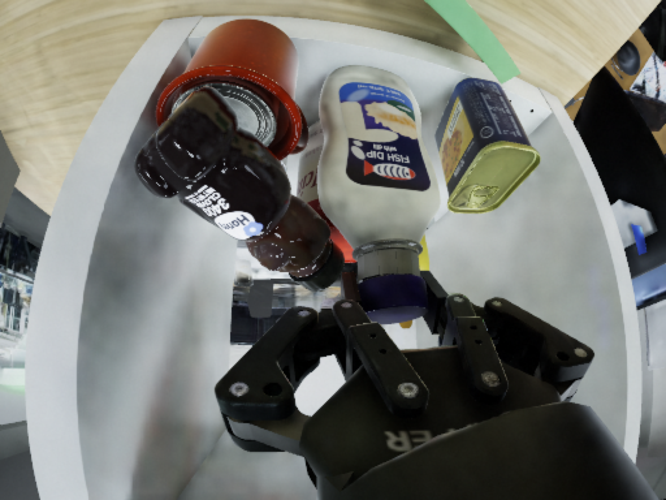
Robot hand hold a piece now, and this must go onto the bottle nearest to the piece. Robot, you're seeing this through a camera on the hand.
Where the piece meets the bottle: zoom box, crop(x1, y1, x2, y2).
crop(320, 240, 460, 380)
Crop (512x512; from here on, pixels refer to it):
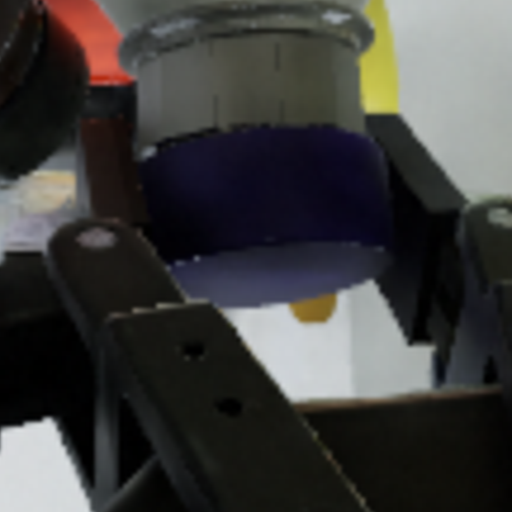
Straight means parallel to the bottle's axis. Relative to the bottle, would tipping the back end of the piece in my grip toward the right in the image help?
No
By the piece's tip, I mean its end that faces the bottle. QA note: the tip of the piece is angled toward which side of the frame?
Left
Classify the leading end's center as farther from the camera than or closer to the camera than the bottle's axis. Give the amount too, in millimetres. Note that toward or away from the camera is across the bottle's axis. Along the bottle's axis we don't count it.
Can't tell exactly from this view: somewhere between 5.0 mm closer and 9.0 mm farther. I'd look again from closer, or from another side.
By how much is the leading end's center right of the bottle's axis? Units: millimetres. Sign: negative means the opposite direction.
-0.3
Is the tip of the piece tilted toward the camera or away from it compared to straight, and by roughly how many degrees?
Away from the camera, 7.5°
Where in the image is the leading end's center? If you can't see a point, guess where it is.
[252, 173]
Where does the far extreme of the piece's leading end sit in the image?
[255, 213]
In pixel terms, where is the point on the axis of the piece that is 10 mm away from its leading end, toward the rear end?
[258, 236]
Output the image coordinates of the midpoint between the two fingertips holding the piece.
[237, 168]
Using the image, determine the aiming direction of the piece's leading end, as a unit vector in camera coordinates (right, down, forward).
[-0.02, -0.89, 0.46]
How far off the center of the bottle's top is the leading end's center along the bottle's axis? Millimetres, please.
3.1 mm
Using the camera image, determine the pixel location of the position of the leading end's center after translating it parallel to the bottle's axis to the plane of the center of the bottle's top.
[251, 154]
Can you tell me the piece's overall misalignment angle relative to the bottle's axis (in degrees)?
7.8
